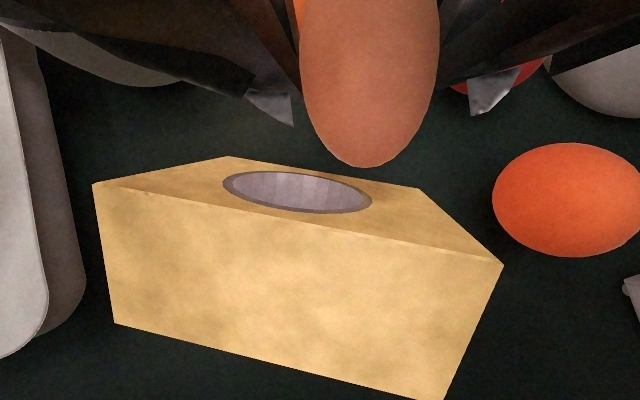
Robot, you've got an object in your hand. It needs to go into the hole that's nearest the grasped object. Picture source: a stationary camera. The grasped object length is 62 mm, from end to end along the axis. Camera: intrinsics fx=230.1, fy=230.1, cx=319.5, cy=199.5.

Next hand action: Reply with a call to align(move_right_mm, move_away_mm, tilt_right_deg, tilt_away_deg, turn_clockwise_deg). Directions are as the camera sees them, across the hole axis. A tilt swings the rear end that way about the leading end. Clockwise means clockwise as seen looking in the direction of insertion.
align(-21.4, -2.4, 12, -2, 0)
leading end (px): [366, 167]
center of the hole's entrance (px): [299, 187]
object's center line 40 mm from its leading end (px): [364, 31]
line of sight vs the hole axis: 75°
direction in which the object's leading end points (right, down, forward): [0.07, 0.96, 0.26]
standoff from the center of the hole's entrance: 9.8 mm
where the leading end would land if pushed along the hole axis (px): [360, 195]
